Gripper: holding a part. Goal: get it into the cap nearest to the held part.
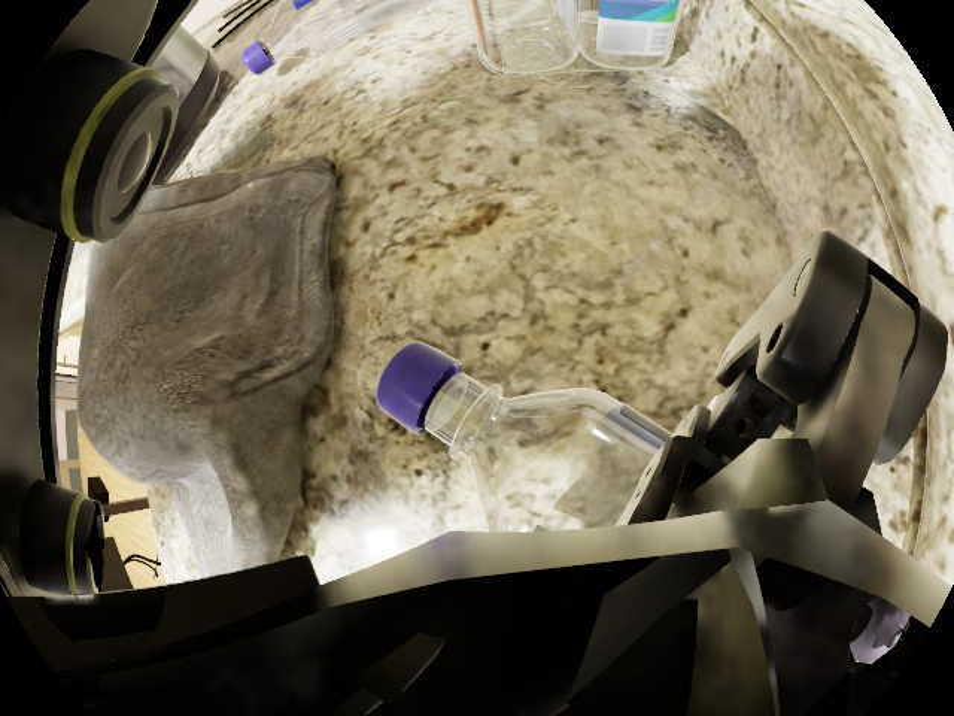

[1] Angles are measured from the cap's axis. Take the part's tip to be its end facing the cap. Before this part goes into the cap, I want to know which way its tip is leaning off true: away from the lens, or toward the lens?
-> Away from the lens
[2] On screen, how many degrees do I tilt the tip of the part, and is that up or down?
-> 2.0°, down
